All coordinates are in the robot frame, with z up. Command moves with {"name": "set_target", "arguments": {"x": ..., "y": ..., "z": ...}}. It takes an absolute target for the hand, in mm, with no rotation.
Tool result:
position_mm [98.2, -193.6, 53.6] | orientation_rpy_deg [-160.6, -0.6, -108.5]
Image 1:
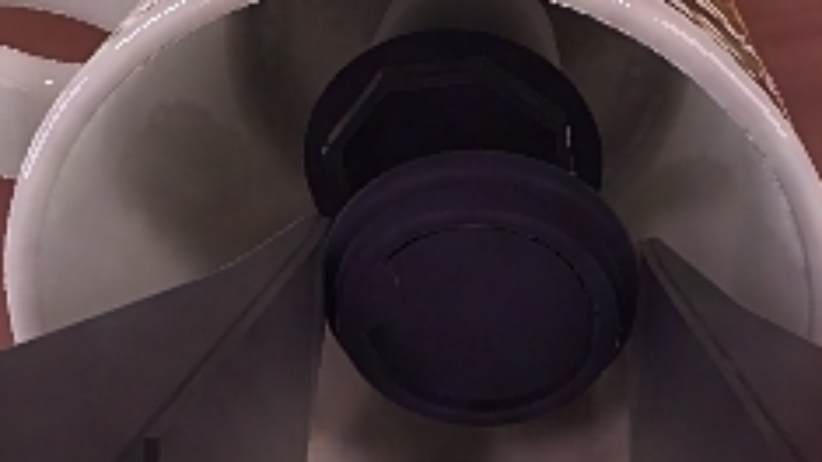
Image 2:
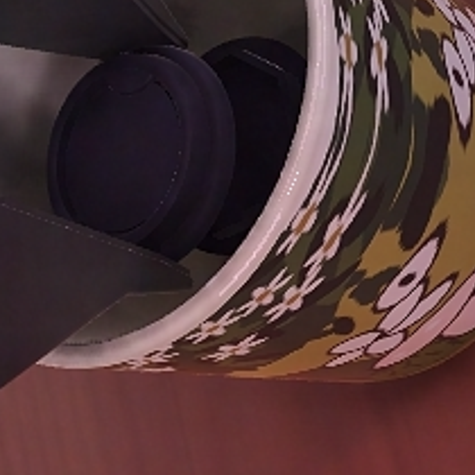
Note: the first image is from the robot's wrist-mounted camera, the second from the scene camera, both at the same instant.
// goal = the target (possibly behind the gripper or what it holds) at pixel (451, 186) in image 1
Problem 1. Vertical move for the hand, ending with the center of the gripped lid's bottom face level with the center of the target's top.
{"name": "set_target", "arguments": {"x": 98.2, "y": -193.6, "z": 43.6}}

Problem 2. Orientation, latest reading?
[-160.6, -0.6, -108.5]
